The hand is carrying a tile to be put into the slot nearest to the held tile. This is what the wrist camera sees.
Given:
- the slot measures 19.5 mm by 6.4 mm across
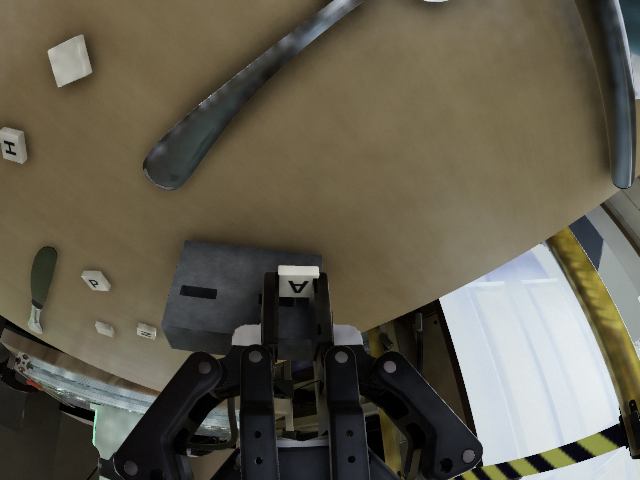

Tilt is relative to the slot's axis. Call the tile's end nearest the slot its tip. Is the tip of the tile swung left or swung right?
It's swung right.
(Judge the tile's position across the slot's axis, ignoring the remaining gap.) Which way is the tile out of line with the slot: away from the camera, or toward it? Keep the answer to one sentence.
It is out of line away from the camera.
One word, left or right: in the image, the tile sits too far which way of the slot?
right
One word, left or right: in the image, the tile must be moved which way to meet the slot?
left
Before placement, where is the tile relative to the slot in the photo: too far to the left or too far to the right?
It's too far to the right.
